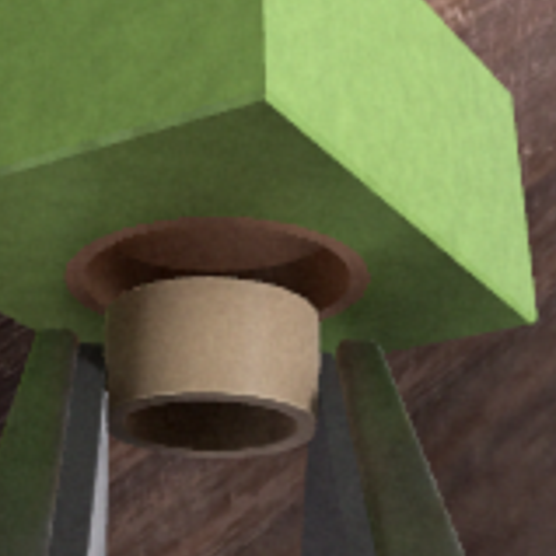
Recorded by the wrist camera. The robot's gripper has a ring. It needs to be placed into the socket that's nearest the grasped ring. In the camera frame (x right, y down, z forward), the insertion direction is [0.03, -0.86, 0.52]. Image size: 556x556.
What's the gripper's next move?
It's lined up and straight, so push it straight in.
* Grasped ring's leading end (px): [211, 315]
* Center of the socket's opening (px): [216, 281]
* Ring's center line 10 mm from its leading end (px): [210, 417]
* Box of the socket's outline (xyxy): [82, 225, 349, 330]
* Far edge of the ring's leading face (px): [211, 351]
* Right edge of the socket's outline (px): [351, 281]
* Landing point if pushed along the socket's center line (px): [211, 287]
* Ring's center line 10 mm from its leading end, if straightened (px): [211, 416]
